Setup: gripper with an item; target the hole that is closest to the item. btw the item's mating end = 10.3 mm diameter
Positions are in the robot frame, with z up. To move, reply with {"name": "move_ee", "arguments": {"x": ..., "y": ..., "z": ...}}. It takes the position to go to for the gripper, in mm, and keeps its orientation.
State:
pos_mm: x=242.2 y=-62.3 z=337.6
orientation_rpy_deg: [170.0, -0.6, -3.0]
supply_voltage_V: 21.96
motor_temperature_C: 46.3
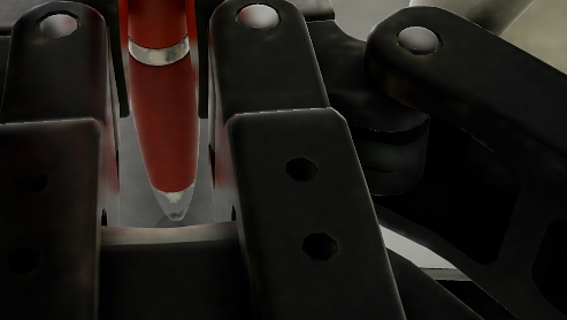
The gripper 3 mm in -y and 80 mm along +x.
{"name": "move_ee", "arguments": {"x": 322.2, "y": -65.3, "z": 337.6}}
